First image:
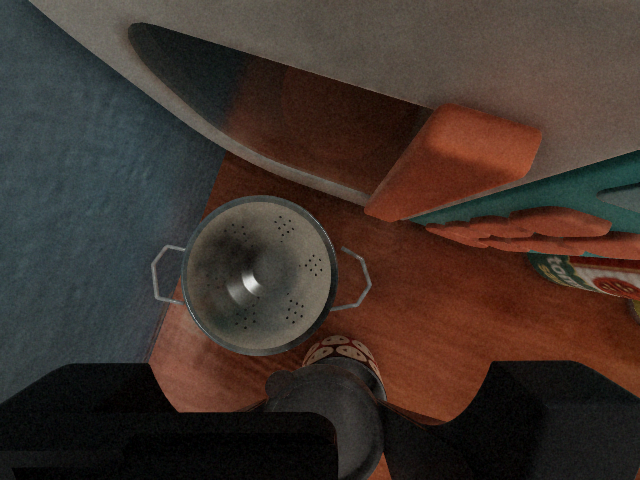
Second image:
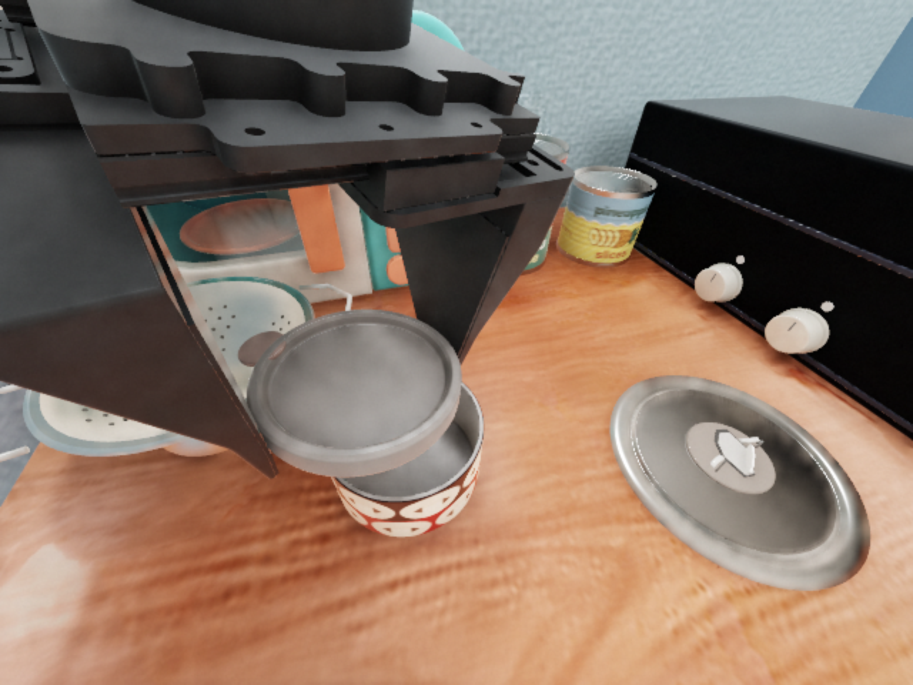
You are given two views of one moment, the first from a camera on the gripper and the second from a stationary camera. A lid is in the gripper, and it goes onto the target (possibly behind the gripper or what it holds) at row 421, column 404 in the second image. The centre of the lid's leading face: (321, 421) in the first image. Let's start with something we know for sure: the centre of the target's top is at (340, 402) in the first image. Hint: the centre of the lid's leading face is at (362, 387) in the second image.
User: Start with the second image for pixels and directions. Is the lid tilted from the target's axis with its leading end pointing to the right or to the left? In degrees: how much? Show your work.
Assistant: Leading end at (362, 387)
10 mm back along its center line: (360, 366)
If it were straight, that would be at (357, 367)
The difference has a component of 2.3 px to the right
At about 3.19 px/mm, that's 2.3 / 3.19 = 0.7 mm
Its tail end leans asin(0.7 / 10) = 4° that way, so its leading end points to the left
So: Left, 4°

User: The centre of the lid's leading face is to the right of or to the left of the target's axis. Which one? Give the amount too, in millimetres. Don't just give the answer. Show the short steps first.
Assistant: Leading end at (362, 387), target at (404, 421)
Gap along the axis ≈ 22.4 mm
Pushed straight on, it lands at (371, 424)
Its miss has a component of 32.5 px to the left
Scale that way ≈ 2.64 px/mm
Offset = 32.5 / 2.64 = 12.3 mm
So: Left, 12.3 mm

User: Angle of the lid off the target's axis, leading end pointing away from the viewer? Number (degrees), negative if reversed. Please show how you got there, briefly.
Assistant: Leading end at (362, 387)
10 mm back along its center line: (360, 366)
If it were straight, that would be at (357, 367)
The difference has a component of 0.3 px away from the viewer
At about 2.18 px/mm, that's 0.3 / 2.18 = 0.1 mm
Its tail end leans asin(0.1 / 10) = 1° that way, so its leading end points toward the viewer
So: -1
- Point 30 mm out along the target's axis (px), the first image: (340, 447)
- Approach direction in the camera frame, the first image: [0.09, 0.00, 1.00]
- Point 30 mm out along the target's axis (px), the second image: (397, 368)
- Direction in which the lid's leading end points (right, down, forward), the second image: [-0.09, 0.76, 0.65]
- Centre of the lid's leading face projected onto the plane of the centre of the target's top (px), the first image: (324, 392)
